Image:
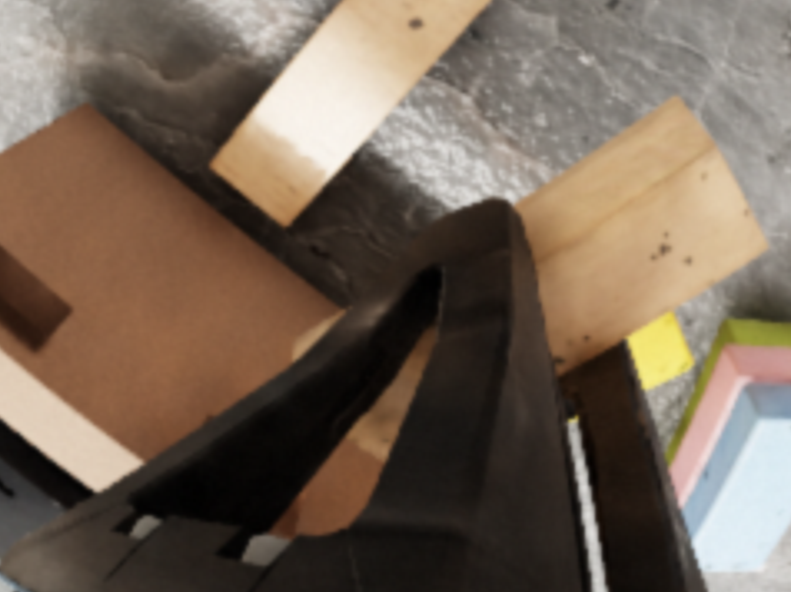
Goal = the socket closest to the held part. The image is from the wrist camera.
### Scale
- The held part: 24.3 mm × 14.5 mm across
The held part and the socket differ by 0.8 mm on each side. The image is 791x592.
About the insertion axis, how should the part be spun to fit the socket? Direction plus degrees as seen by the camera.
CW 16°

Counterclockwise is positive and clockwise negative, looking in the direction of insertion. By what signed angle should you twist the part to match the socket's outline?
-16°

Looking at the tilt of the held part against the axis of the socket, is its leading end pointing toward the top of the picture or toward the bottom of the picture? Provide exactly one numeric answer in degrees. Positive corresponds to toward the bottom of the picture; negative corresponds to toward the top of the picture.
-12

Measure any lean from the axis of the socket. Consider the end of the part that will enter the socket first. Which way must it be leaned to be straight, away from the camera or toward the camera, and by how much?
Away from the camera, 3°

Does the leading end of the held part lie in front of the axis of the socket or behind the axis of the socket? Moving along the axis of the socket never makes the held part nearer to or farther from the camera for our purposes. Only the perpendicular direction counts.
behind

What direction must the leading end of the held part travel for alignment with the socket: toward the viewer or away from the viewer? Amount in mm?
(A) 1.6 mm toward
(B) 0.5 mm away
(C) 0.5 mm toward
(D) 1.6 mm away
A

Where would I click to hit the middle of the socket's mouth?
(249, 475)

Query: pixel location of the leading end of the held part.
(339, 402)

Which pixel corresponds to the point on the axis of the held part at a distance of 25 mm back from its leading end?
(455, 340)

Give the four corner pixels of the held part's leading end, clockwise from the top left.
(293, 338), (380, 400), (383, 463), (288, 404)

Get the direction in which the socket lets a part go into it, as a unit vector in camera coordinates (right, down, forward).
[-0.62, 0.71, 0.33]

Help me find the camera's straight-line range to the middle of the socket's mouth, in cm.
14.5 cm

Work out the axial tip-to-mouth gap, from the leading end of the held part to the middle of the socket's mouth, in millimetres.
27.5

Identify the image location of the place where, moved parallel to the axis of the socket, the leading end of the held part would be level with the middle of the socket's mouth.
(254, 473)

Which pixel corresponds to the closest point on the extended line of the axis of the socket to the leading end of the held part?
(334, 405)
